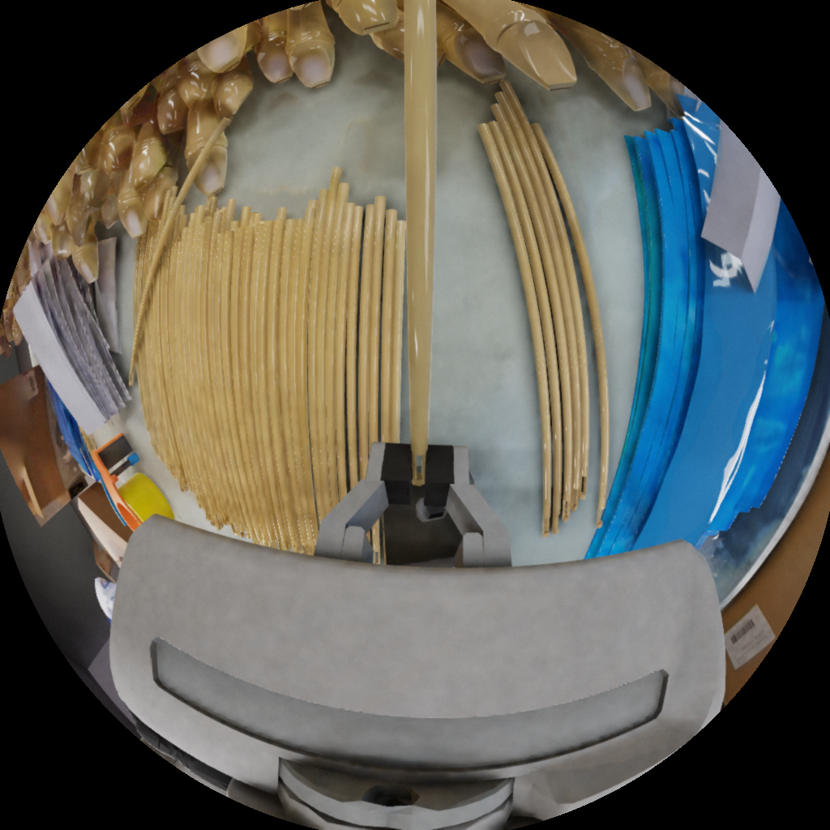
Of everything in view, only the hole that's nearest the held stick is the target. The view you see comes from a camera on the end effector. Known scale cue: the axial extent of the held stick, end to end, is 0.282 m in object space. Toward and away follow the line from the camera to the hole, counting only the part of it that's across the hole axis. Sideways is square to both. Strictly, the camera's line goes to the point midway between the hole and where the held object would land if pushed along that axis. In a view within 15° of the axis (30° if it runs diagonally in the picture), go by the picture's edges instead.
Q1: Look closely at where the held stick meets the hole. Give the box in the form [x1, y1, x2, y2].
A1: [370, 430, 480, 540]
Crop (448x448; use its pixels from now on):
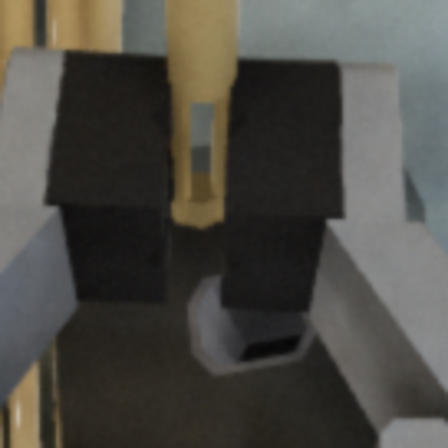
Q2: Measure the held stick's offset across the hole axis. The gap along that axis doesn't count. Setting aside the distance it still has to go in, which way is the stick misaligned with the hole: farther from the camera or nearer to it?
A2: Farther
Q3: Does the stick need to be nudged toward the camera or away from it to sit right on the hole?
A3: Toward it
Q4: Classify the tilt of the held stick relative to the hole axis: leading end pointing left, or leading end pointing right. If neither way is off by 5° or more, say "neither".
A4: Left
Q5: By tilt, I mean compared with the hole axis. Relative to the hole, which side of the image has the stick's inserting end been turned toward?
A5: Left
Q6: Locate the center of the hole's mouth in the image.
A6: (251, 318)
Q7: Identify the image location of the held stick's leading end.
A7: (200, 212)
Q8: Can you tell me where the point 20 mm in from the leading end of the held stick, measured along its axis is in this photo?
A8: (201, 90)
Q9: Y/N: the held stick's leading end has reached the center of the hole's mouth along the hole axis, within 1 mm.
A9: No
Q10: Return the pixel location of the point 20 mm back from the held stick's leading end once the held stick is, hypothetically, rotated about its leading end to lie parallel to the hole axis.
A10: (148, 117)
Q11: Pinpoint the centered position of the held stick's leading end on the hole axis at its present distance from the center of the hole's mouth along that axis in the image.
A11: (222, 267)
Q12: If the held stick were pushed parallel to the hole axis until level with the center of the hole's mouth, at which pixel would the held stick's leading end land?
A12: (231, 268)
